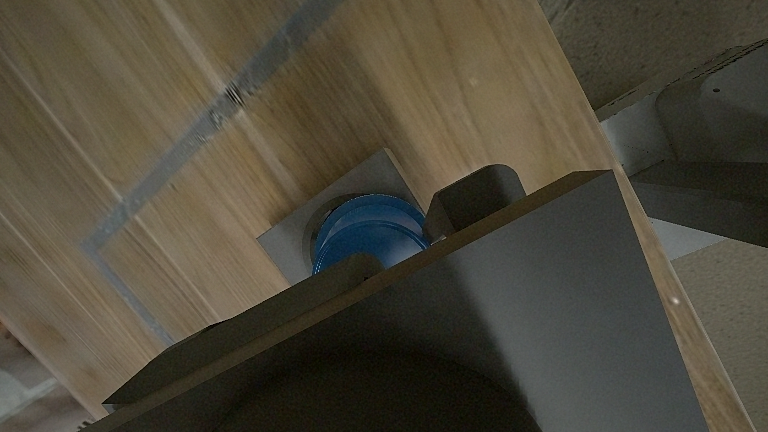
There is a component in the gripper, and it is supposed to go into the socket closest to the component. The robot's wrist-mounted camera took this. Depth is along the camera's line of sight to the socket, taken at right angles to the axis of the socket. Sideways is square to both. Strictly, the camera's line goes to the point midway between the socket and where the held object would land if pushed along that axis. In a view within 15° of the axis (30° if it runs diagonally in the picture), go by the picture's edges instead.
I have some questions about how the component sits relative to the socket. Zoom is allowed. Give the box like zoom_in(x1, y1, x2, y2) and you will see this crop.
zoom_in(240, 100, 510, 370)
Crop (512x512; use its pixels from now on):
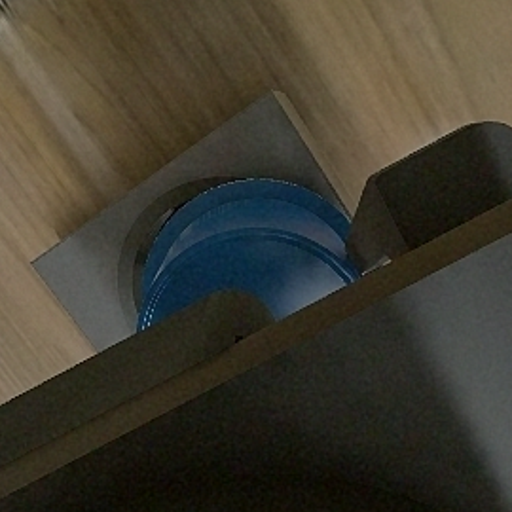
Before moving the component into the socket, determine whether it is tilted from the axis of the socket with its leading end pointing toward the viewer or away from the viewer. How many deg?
away, 10.5°
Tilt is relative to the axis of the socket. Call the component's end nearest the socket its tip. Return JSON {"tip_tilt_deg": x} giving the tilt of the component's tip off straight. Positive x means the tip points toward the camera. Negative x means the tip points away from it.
{"tip_tilt_deg": -10.5}
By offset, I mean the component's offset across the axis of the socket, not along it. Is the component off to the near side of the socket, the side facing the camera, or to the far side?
near
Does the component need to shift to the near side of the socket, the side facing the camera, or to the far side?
far
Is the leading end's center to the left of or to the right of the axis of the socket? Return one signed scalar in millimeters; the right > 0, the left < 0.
+8.7
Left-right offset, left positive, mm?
-8.7 mm
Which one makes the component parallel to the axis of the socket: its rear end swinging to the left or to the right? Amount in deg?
left, 6.5°
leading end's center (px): (259, 292)
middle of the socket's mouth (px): (230, 296)
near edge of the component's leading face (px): (313, 192)
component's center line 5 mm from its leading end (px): (259, 296)
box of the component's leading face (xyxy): [145, 179, 371, 397]
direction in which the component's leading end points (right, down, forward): [-0.02, -0.14, 0.99]
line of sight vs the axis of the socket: 28.7°
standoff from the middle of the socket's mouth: 11.1 mm
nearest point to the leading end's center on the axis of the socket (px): (222, 309)
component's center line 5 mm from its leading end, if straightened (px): (256, 298)
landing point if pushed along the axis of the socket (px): (264, 280)
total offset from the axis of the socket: 16.0 mm
